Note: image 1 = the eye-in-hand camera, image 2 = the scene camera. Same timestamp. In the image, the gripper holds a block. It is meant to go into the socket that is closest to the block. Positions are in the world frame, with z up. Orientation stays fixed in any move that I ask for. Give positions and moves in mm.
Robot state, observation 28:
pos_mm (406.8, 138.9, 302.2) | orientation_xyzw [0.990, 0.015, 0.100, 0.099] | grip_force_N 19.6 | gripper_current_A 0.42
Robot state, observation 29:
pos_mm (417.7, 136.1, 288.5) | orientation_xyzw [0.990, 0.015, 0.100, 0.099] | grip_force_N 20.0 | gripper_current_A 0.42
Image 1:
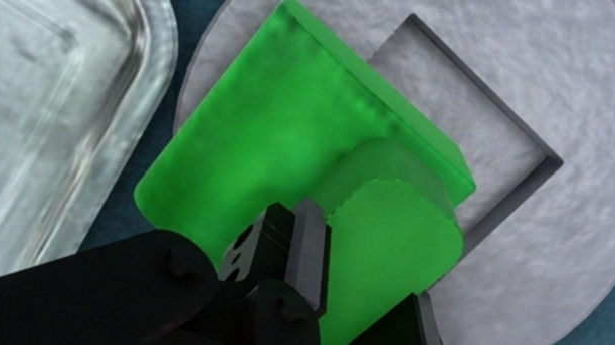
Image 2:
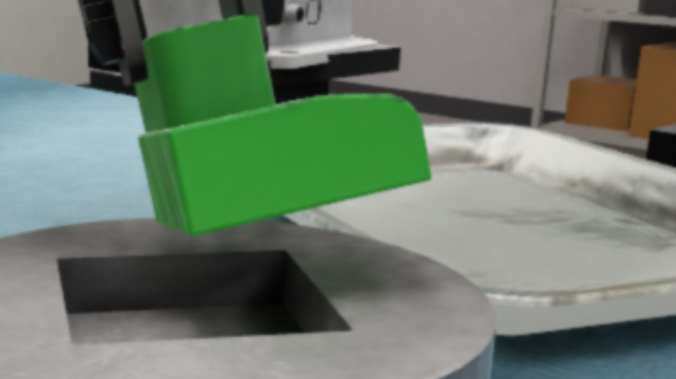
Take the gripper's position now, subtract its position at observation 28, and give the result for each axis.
(10.9, -2.8, -13.7)
